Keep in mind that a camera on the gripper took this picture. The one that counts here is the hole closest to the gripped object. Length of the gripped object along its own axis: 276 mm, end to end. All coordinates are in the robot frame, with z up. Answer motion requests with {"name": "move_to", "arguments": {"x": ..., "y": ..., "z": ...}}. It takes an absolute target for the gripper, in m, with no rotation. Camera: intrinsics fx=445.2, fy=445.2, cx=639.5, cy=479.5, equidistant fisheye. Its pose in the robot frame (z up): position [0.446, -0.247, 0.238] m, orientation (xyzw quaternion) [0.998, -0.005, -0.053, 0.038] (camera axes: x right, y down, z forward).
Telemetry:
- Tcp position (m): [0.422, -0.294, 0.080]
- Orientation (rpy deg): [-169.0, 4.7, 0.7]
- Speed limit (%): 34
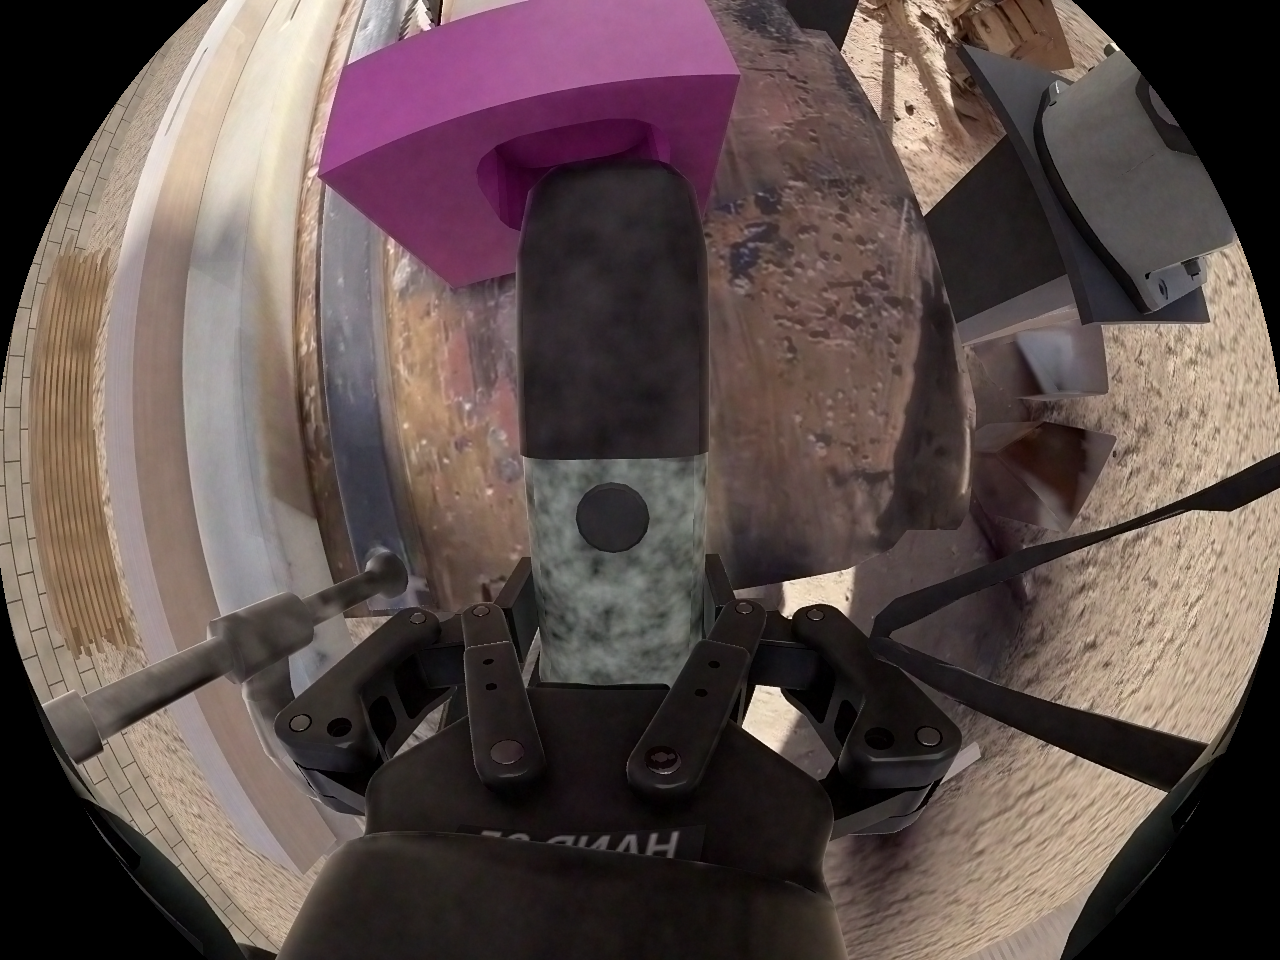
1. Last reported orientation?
[-169.0, 4.7, 0.7]
